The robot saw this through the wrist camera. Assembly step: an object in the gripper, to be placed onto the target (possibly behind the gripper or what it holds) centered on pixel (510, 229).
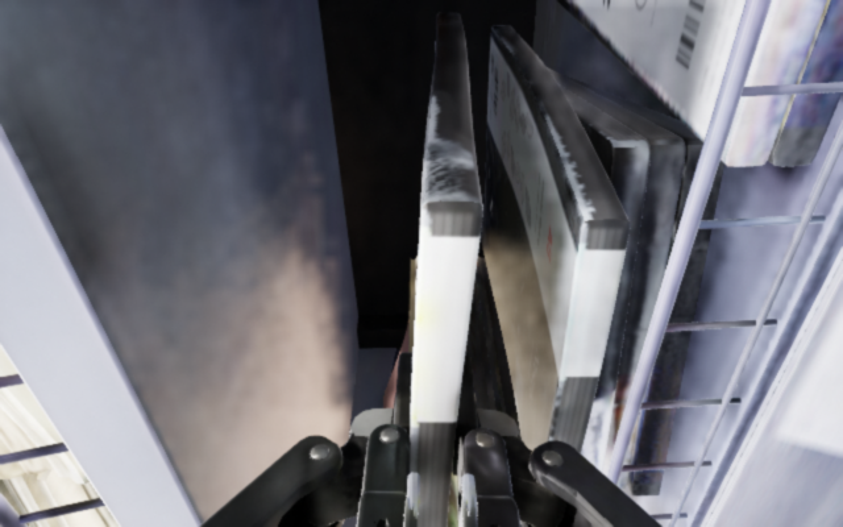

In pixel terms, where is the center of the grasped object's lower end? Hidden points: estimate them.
(457,241)
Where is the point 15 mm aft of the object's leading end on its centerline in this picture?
(422,239)
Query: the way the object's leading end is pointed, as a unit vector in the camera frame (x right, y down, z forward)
[1.00, 0.05, -0.02]
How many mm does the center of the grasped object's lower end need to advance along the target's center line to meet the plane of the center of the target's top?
27.0 mm
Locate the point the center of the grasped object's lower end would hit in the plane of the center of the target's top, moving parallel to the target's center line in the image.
(519,239)
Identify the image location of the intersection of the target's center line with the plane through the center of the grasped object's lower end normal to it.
(453,230)
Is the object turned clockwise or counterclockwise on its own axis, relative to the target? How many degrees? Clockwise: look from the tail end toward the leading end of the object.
Clockwise, 0.4 degrees
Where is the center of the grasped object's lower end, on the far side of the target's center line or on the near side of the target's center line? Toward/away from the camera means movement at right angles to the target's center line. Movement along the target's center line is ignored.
Near side
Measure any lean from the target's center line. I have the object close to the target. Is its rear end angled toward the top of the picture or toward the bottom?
Top
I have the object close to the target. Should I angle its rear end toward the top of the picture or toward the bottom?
Bottom
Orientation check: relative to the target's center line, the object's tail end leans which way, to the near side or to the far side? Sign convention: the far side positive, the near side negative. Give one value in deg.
+0.7
